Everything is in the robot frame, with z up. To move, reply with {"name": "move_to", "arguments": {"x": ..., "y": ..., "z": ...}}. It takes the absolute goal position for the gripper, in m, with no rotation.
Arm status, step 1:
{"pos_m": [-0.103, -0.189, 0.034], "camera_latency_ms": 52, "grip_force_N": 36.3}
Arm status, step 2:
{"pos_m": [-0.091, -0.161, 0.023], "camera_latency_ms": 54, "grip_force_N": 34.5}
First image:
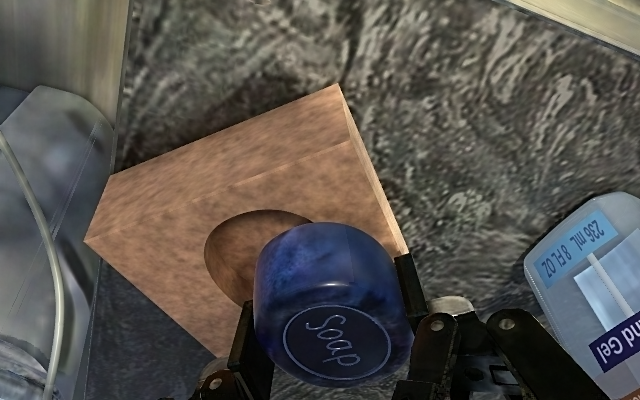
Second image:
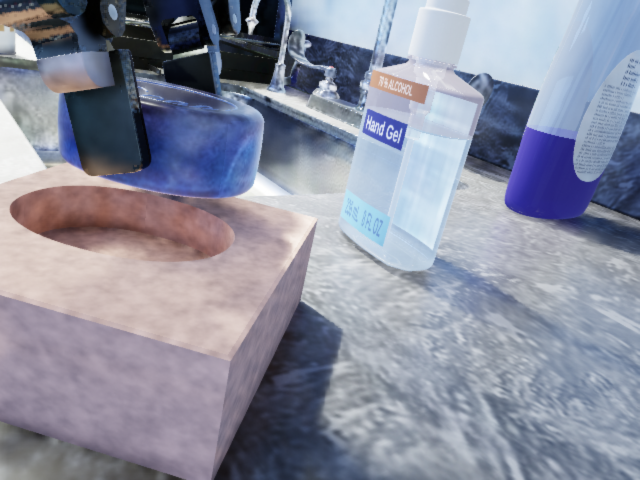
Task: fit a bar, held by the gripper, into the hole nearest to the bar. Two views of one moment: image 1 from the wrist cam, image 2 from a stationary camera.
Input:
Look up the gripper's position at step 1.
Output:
[-0.103, -0.189, 0.034]
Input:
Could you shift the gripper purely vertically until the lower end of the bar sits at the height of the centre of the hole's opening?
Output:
{"name": "move_to", "arguments": {"x": -0.091, "y": -0.161, "z": 0.010}}
